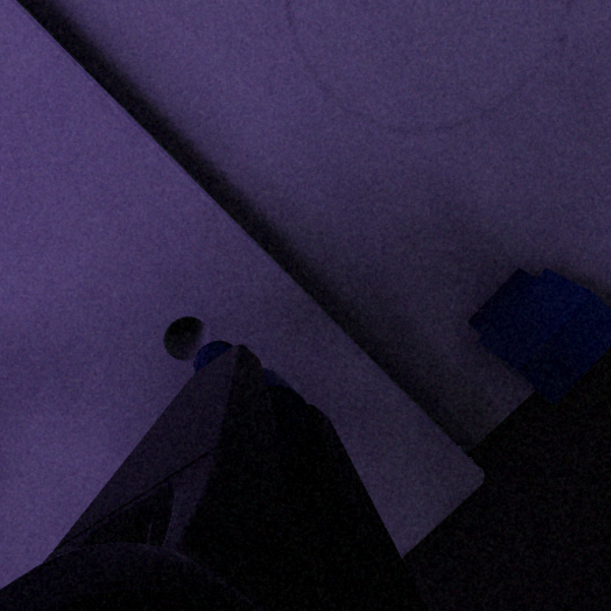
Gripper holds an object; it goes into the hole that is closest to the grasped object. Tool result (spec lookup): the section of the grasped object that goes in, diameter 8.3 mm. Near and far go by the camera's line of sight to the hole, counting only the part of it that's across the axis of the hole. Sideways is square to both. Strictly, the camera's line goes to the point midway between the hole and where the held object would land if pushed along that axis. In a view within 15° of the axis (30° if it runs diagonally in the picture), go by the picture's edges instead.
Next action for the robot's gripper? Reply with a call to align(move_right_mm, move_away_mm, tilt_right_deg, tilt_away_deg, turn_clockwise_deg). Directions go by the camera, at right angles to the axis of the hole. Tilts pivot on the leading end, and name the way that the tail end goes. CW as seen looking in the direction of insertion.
align(-2.7, 1.9, -5, 2, 0)
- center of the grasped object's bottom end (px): [215, 361]
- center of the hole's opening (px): [187, 339]
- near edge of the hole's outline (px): [177, 320]
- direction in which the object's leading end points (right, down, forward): [-0.24, -0.23, 0.94]
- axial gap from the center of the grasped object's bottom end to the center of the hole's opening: 18.3 mm
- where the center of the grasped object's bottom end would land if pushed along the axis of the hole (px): [195, 324]
